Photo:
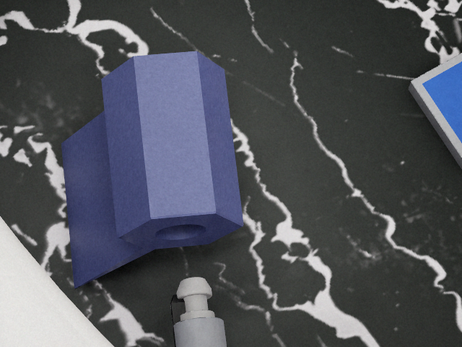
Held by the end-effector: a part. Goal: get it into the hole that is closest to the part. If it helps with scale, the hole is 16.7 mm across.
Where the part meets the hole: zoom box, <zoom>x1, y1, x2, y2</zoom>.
<zoom>90, 167, 270, 347</zoom>
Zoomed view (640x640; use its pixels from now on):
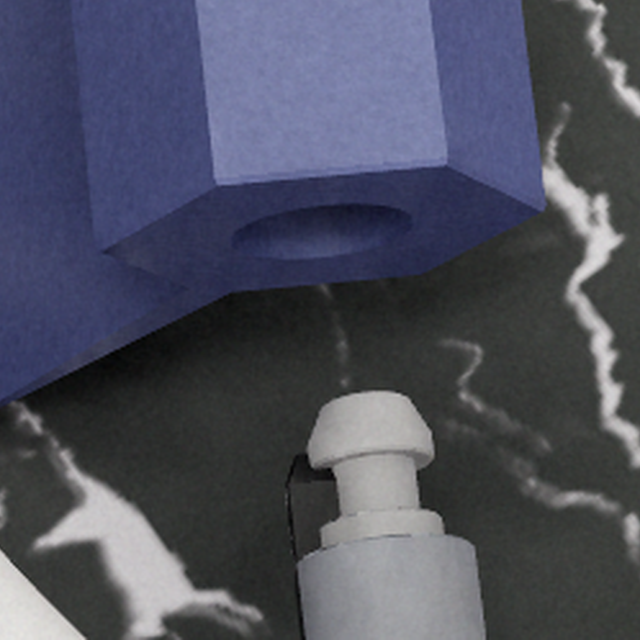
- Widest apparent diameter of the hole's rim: 185 px
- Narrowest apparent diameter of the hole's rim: 51 px
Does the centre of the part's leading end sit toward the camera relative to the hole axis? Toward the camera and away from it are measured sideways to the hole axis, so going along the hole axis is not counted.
Yes
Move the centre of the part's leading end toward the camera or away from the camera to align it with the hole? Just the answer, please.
Away
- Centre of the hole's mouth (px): (322, 231)
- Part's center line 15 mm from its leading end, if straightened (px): (383, 568)
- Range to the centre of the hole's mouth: 52.6 cm
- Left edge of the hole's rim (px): (230, 242)
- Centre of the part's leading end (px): (364, 402)
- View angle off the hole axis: 74°
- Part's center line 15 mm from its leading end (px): (384, 568)
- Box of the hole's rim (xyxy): [230, 203, 414, 258]
